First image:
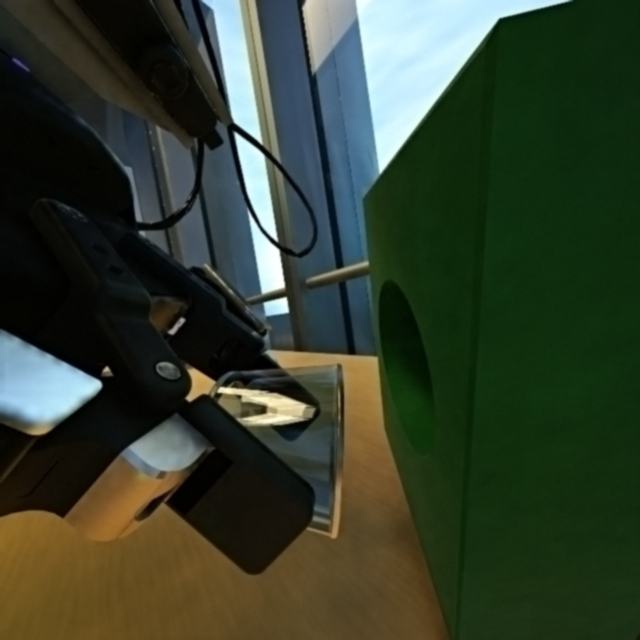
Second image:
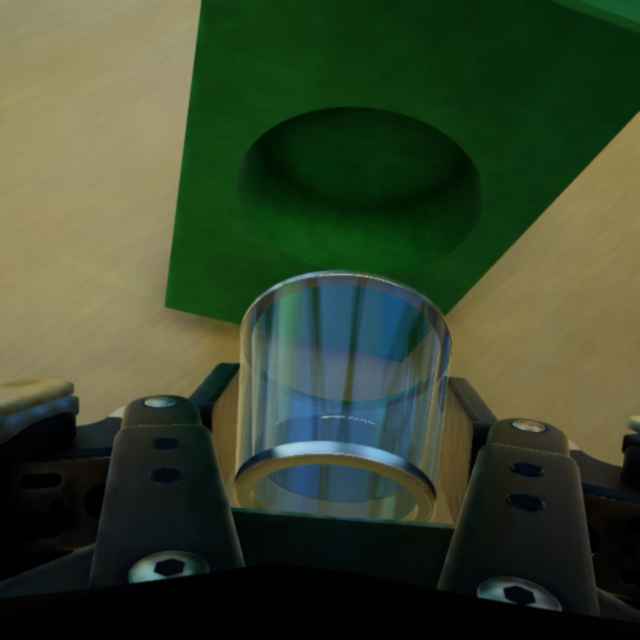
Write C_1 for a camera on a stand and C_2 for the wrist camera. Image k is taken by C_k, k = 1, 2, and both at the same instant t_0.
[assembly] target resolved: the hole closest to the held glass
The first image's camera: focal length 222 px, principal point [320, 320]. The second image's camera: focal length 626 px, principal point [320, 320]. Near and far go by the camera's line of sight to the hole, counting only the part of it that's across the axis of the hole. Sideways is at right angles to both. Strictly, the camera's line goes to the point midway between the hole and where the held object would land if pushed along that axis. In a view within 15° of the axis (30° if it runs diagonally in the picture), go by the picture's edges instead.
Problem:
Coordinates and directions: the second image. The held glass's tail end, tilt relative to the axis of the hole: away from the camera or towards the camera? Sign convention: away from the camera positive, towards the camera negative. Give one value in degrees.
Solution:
-12
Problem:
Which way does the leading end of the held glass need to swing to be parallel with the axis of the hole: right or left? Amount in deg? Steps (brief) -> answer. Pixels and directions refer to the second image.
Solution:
Leading end at [345, 346]
30 mm back along its center line: [336, 459]
If it were straight, that would be at [331, 471]
The difference has a component of 3.6 px right
At about 4.85 px/mm, that's 3.6 / 4.85 = 0.7 mm
Its tail end leans asin(0.7 / 30) = 1° that way, so its leading end points left
Final answer: 1 degree right
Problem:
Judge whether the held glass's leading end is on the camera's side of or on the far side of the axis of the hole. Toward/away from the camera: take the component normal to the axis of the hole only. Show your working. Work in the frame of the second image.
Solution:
The second image: leading end at [345, 346], hole at [357, 204]
The first image: leading end at [337, 437], hole at [397, 361]
Let g be the gap along the axis, d the offset away from the second image's camera, and s the offset to the right in the second image
s ≈ 0.7 mm
In the second image it looks 32.8 mm out along the axis: 0.76 g + 0.65 d = 32.8
In the first image it looks 22.4 mm across the axis (down is positive): 0.96 d + 0.29 s = 22.4
Solving: g = 23.4 mm, d = 23.1 mm
Final answer: far side
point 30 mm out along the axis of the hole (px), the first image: [308, 373]
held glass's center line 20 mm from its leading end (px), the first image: [279, 432]
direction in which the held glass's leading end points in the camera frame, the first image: [1.00, 0.06, -0.04]
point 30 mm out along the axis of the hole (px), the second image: [345, 320]
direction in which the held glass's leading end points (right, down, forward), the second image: [0.08, -0.74, 0.67]
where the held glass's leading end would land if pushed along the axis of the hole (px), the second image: [354, 265]
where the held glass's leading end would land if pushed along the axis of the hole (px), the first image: [407, 430]
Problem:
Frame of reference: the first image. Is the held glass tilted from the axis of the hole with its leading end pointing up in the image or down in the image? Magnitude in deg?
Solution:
10 degrees down
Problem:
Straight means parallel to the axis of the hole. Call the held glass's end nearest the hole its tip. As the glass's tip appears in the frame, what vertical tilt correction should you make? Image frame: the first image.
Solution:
Tip tilted up
